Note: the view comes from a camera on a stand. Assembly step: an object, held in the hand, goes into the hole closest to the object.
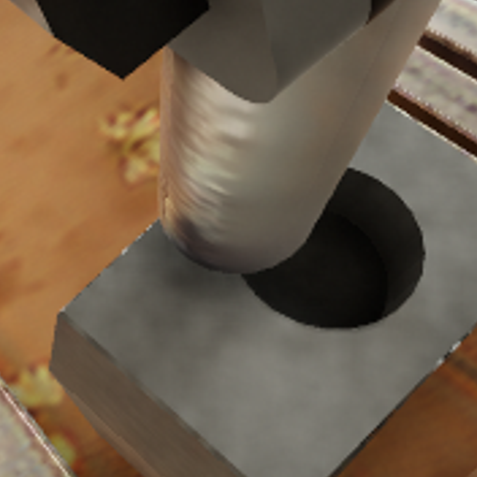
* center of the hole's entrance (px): [326, 243]
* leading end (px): [236, 200]
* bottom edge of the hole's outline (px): [342, 329]
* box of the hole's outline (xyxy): [231, 163, 425, 329]
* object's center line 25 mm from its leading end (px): [255, 132]
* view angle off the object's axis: 17°
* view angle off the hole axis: 29°
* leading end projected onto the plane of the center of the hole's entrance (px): [230, 212]
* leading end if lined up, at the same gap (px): [335, 232]
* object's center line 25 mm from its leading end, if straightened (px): [292, 94]

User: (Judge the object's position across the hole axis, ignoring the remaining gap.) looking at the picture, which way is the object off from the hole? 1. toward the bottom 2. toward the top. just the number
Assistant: 2

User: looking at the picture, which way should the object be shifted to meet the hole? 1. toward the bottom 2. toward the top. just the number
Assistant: 1

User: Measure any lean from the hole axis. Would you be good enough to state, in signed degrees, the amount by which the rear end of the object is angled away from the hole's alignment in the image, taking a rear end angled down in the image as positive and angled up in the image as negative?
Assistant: +9°

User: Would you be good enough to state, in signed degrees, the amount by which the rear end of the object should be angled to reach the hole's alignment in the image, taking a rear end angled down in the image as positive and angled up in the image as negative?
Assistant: -9°

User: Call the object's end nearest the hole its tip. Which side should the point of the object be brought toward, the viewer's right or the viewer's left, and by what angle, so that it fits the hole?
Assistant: The viewer's left, 9°

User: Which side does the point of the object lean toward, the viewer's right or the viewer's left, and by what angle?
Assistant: The viewer's right, 9°
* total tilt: 13°
